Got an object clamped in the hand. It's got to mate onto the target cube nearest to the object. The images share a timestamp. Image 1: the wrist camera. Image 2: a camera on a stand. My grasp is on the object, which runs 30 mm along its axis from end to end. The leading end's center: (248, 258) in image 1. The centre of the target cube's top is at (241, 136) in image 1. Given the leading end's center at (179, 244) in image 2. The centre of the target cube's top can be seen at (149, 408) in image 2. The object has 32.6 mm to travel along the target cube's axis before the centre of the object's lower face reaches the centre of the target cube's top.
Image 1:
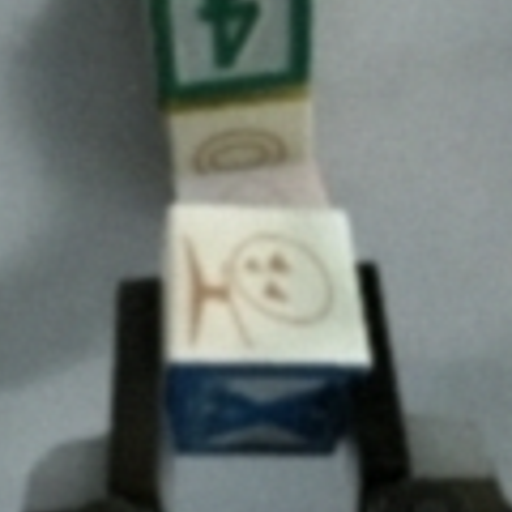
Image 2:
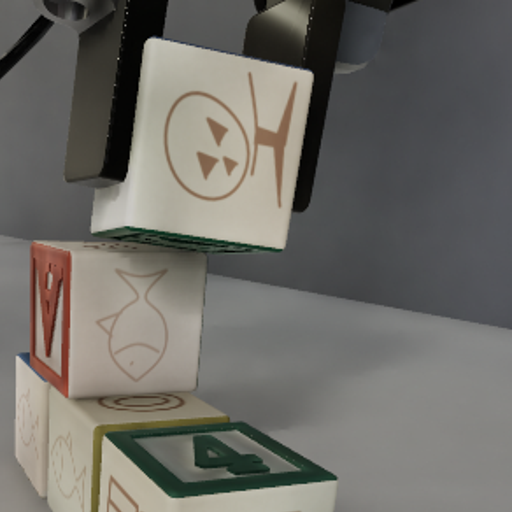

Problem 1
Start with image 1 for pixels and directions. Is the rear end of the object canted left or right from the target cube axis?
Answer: left

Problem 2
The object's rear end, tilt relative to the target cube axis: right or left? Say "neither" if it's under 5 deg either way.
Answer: left

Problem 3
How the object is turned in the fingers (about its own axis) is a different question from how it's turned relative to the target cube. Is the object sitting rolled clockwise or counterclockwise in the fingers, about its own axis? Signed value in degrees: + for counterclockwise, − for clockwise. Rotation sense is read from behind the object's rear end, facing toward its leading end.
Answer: -9
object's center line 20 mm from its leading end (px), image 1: (254, 356)
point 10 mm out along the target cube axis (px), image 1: (249, 169)

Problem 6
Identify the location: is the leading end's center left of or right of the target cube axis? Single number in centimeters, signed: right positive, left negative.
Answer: -0.40

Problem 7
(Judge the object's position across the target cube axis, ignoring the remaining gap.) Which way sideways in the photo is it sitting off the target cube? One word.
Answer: left
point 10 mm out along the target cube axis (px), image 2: (153, 360)

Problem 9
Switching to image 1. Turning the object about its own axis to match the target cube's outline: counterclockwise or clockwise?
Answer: counterclockwise

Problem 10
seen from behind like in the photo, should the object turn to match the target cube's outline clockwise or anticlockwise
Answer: anticlockwise

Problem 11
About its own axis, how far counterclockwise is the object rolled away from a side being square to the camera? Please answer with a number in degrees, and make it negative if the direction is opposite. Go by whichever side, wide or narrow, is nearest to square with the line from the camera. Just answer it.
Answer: -9

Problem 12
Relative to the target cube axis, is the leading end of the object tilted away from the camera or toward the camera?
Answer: toward
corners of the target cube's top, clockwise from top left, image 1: (164, 116), (313, 96), (312, 156), (171, 175)
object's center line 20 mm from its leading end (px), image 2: (195, 134)
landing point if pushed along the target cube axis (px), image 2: (167, 407)
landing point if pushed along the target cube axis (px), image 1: (221, 140)
